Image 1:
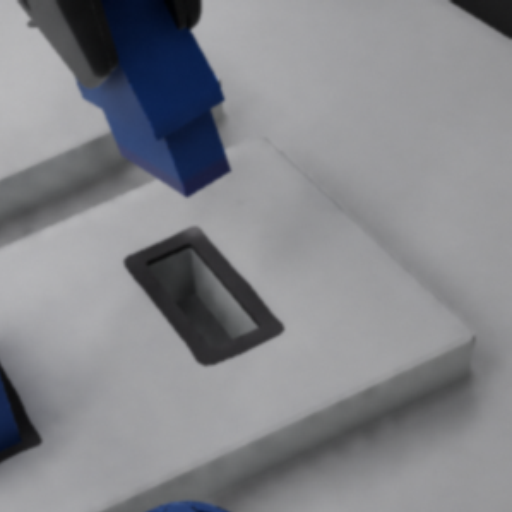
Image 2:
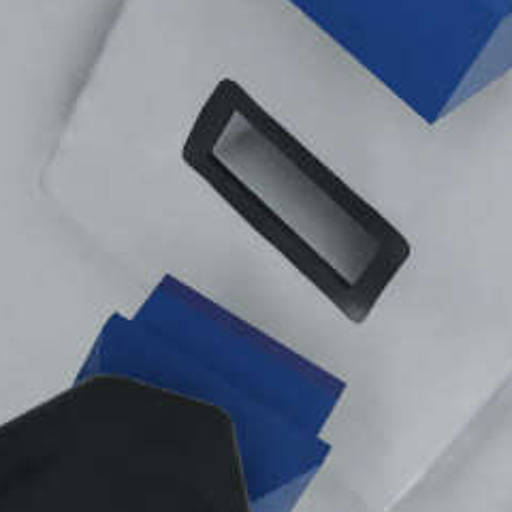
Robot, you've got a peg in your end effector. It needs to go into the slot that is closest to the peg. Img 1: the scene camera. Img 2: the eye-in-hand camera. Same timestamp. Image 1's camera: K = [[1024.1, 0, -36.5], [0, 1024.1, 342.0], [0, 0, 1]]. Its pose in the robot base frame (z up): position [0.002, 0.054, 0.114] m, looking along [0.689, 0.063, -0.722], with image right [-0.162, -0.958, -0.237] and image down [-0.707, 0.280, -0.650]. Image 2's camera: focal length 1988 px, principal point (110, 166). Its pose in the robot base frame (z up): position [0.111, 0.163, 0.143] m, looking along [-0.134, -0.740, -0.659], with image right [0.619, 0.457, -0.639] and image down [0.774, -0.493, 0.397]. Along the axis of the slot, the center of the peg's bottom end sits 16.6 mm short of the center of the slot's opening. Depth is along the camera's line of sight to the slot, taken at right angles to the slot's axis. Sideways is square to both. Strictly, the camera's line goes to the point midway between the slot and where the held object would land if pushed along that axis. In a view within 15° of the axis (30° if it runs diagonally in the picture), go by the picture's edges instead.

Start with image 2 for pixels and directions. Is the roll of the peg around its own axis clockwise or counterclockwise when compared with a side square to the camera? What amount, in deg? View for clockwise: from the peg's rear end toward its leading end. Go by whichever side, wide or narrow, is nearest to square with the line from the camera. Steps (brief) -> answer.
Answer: Across its leading end, its midline runs from (152, 297) to (331, 408)
Square to the camera, that would run from (154, 294) to (329, 411)
So it's rolled about 3° counterclockwise
So: Counterclockwise, 3 deg
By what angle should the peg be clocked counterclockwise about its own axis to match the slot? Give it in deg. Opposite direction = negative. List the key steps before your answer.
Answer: Across its leading end, its midline runs from (152, 297) to (331, 408)
Matched to the slot, that would run from (155, 292) to (328, 412)
So it's rolled about 4° counterclockwise
So: -4
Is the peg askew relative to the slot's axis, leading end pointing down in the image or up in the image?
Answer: Up
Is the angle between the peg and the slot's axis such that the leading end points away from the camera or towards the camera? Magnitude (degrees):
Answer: Away, 11 deg
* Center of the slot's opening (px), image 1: (200, 293)
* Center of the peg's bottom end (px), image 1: (173, 162)
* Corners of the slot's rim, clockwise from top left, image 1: (143, 262), (190, 241), (262, 326), (211, 350)
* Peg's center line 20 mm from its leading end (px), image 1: (121, 27)
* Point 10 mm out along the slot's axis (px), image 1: (195, 241)
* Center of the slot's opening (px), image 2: (291, 199)
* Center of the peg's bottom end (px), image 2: (241, 352)
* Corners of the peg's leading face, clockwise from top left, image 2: (166, 272), (347, 384), (316, 431), (140, 321)
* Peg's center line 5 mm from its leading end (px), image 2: (221, 383)
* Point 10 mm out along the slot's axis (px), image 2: (227, 243)
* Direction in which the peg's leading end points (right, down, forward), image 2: [0.41, -0.46, 0.79]
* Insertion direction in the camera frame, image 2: [0.64, -0.40, 0.66]
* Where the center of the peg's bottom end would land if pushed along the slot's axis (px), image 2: (346, 271)
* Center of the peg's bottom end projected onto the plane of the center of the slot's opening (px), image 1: (183, 252)
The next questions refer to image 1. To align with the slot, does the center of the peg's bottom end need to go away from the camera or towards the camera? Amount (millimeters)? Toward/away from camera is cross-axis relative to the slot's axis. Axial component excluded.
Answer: Towards, 8.4 mm
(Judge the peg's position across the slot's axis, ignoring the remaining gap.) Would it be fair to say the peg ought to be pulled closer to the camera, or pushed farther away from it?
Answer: pulled
